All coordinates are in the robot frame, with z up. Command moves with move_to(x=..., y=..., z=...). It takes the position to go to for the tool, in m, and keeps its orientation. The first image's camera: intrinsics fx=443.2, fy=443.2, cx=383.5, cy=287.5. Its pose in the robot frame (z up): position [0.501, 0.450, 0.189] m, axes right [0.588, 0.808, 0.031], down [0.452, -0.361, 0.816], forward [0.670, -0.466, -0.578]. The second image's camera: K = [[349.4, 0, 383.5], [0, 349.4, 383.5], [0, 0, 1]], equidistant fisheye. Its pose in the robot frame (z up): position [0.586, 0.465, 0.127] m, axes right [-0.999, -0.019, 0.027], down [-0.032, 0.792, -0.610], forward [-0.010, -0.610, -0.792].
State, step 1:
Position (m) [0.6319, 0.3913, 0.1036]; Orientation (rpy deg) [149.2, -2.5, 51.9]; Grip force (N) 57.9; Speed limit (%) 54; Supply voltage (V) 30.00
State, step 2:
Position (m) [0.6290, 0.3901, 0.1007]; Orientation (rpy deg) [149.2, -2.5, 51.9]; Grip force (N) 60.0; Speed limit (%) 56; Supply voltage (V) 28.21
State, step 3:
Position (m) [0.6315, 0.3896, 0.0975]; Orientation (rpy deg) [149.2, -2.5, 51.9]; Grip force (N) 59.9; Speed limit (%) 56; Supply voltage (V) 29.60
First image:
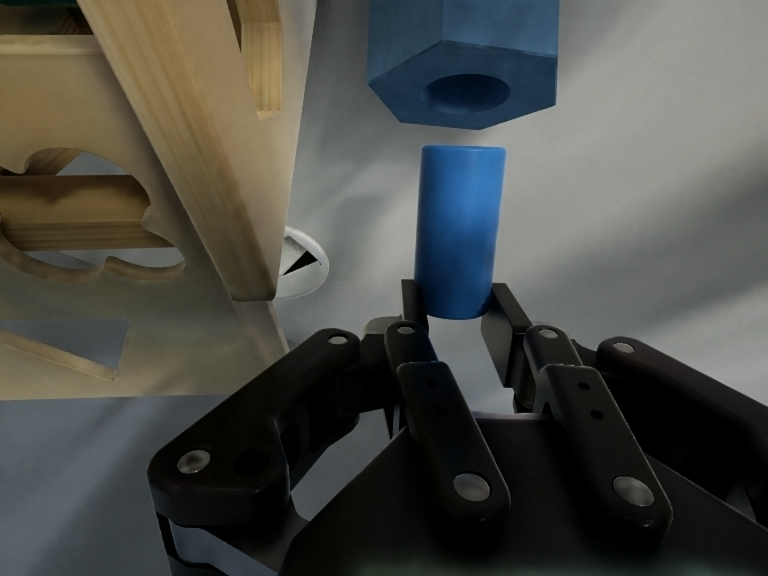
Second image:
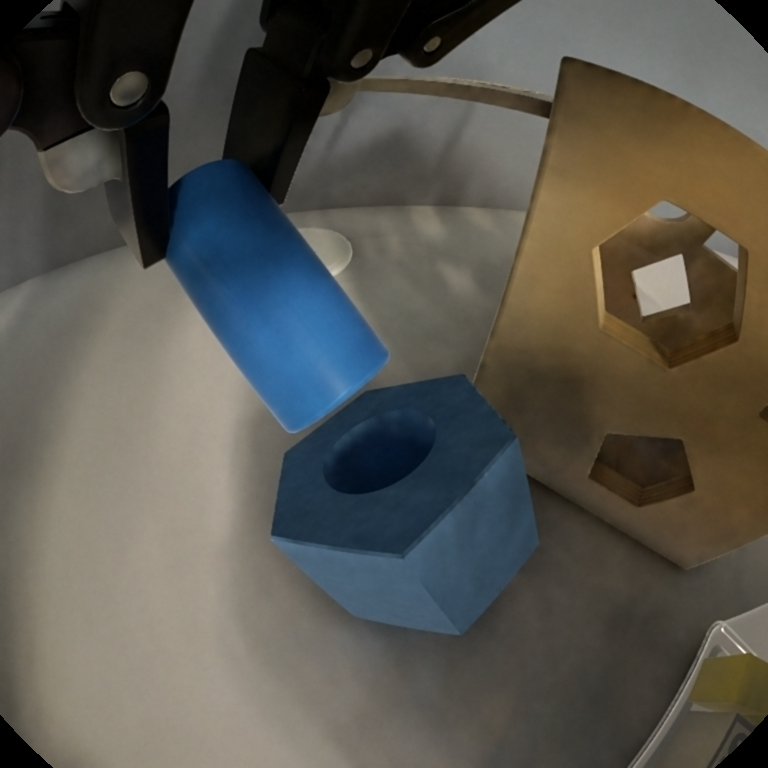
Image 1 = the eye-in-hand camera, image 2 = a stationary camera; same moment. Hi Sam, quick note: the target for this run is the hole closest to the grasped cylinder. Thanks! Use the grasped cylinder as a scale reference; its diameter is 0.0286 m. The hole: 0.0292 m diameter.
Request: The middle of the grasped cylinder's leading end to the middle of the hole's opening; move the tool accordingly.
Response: move_to(x=0.6230, y=0.3963, z=0.0857)
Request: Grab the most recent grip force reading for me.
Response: 59.9 N
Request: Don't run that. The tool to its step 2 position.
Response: move_to(x=0.6290, y=0.3901, z=0.1007)
